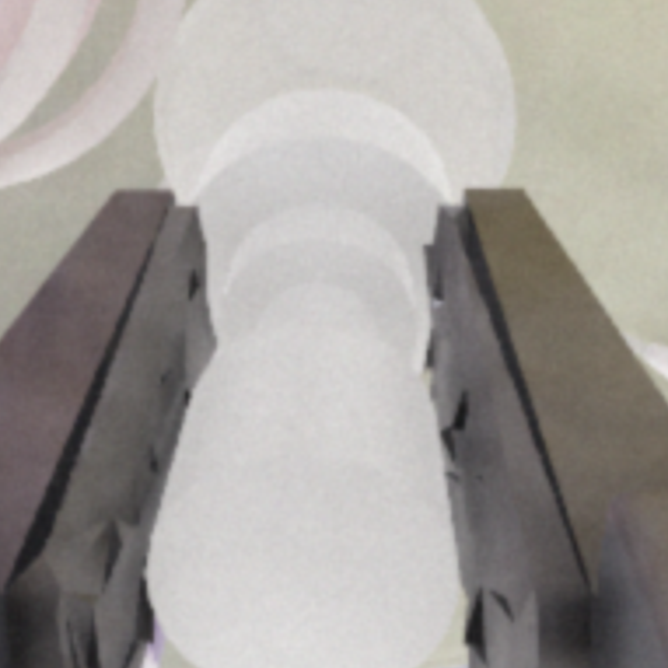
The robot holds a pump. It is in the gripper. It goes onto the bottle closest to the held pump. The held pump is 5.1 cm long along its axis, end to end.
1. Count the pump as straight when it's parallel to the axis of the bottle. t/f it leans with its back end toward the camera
false

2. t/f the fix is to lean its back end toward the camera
true

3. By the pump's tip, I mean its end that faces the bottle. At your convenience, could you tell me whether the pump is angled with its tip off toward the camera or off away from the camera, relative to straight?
Toward
